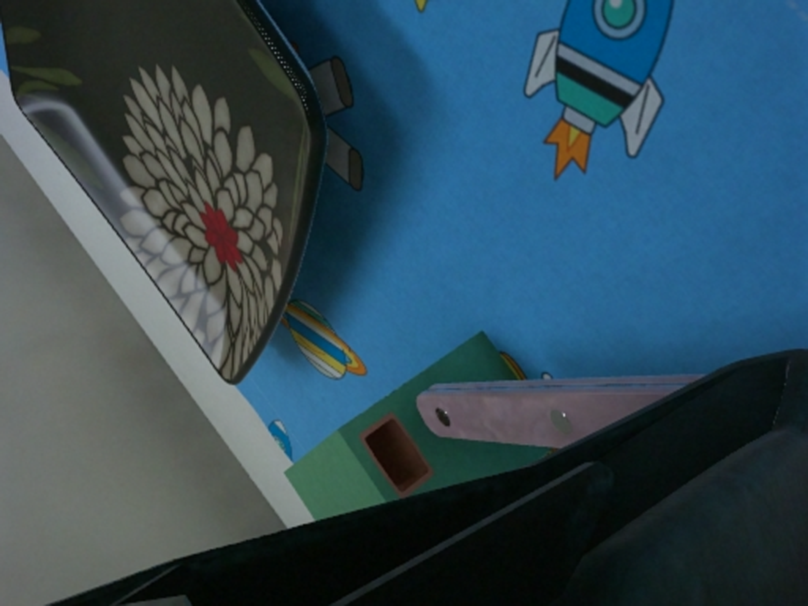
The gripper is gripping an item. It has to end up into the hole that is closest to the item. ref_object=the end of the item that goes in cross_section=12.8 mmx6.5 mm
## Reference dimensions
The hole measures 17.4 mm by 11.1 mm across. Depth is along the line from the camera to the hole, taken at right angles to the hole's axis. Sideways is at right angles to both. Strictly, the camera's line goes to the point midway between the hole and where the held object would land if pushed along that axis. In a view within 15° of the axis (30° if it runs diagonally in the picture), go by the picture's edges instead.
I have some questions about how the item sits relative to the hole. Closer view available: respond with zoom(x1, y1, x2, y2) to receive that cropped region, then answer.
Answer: zoom(310, 300, 580, 570)
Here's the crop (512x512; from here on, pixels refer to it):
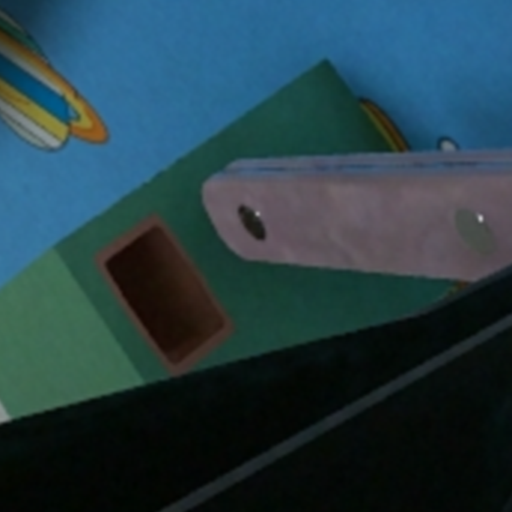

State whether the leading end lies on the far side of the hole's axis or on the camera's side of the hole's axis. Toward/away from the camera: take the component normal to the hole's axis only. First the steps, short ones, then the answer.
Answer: Leading end at [226, 209], hole at [165, 294]
Gap along the axis ≈ 8.9 mm
Pushed straight in, it lands at [201, 225]
Its miss has a component of 65.9 px away from the camera
Scale that way ≈ 6.23 px/mm
Offset = 65.9 / 6.23 = 10.6 mm
Answer: Far side

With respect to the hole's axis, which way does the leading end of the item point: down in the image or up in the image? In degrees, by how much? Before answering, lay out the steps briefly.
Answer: Leading end at [226, 209]
50 mm back along its center line: [448, 214]
If it were straight, that would be at [415, 86]
The difference has a component of 125.9 px down in the image
At about 9.38 px/mm, that's 125.9 / 9.38 = 13.4 mm
Its rear end leans asin(13.4 / 50) = 16° that way, so its leading end points up in the image
Answer: 16° up

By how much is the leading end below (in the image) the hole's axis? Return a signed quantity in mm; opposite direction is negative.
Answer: -5.5
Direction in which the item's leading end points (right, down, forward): [-0.45, 0.12, 0.89]
